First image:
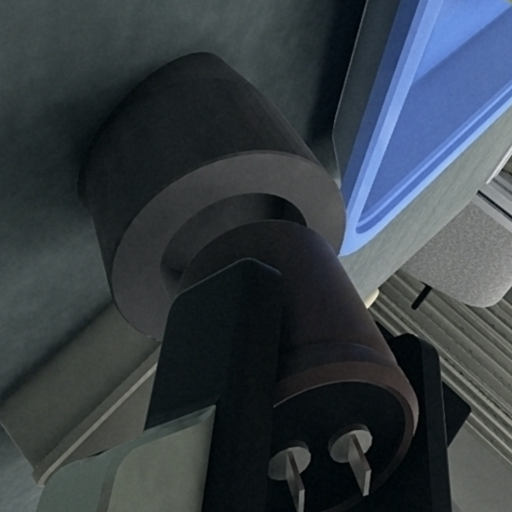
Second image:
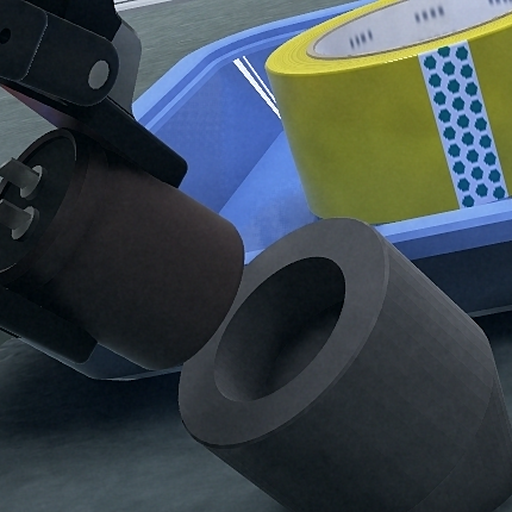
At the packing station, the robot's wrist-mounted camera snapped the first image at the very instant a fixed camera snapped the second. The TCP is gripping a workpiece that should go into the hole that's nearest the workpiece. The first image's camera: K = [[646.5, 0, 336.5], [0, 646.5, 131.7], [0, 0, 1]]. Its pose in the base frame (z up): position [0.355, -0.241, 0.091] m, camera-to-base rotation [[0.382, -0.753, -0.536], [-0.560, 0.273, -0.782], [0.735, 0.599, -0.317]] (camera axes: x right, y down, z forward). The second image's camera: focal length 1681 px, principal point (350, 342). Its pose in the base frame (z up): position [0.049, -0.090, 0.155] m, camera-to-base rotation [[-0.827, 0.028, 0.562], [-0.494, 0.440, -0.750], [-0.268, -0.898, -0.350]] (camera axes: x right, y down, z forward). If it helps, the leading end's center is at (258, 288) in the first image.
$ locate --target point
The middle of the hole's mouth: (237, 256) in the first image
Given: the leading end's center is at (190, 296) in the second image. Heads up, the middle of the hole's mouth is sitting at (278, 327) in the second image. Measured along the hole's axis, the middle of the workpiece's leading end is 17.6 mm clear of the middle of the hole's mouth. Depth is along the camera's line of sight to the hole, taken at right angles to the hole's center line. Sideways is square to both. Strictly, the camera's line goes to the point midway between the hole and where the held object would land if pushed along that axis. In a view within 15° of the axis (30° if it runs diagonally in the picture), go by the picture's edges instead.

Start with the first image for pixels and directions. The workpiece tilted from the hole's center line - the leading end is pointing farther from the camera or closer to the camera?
Farther
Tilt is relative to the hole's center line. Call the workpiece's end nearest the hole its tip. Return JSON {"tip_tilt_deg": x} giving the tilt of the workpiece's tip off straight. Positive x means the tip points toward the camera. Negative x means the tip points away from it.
{"tip_tilt_deg": -7}
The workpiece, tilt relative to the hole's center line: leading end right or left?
Right
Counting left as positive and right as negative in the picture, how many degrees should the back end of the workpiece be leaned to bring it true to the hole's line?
-4°
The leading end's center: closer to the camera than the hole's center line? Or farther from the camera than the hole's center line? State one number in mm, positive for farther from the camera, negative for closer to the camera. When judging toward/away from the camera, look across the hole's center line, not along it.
-7.3
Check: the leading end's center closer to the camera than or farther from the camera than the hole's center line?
Closer
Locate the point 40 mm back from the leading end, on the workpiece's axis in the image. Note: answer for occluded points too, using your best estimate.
(323, 461)
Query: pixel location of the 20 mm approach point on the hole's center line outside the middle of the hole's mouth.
(268, 320)
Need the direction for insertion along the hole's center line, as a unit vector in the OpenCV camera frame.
[-0.43, -0.50, 0.75]
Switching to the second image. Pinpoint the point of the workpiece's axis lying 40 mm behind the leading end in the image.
(21, 198)
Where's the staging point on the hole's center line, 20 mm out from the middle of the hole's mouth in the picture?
(209, 270)
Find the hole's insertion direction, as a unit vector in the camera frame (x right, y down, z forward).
[0.63, 0.55, 0.55]
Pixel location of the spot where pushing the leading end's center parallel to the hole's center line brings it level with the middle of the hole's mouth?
(250, 346)
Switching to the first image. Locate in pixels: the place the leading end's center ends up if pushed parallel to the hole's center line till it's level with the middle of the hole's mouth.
(231, 233)
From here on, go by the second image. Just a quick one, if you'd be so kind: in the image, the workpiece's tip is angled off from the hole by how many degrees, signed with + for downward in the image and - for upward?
-8°
